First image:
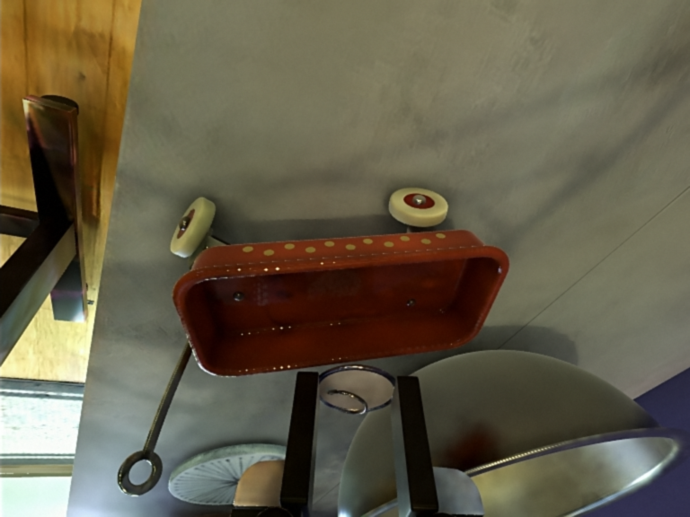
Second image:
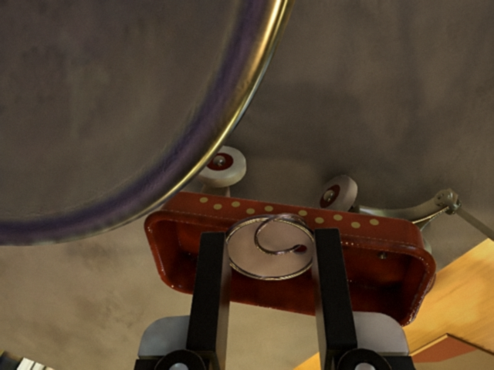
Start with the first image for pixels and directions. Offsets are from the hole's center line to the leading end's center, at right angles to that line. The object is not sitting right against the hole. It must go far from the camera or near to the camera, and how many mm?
Near to the camera, by 26.9 mm.
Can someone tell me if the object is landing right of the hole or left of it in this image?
It's landing left of it.
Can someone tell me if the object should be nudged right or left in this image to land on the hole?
It should be nudged right.
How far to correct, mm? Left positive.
-4.3 mm
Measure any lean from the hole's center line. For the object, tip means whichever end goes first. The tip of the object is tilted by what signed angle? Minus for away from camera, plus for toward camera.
-2°
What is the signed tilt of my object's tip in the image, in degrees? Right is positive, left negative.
11°
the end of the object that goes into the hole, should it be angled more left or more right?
left
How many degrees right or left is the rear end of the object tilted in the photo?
11° left.
